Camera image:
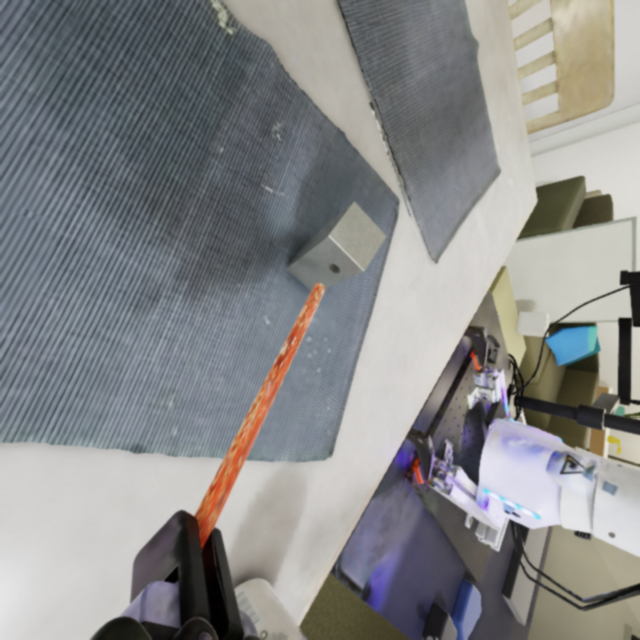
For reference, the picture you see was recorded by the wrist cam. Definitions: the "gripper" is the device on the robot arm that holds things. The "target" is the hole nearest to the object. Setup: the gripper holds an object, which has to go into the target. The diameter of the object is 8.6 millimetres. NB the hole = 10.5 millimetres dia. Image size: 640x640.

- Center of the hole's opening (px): (334, 268)
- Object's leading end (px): (320, 287)
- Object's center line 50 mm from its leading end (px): (297, 333)
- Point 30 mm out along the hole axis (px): (314, 296)
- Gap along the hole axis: 22.6 mm
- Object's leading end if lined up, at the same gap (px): (319, 289)

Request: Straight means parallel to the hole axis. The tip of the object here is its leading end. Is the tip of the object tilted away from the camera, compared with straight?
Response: Yes

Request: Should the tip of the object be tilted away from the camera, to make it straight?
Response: No

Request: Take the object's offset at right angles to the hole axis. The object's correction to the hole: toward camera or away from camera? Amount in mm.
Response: Away from camera, 3.2 mm.

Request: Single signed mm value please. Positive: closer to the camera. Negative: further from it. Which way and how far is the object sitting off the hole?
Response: 3.2
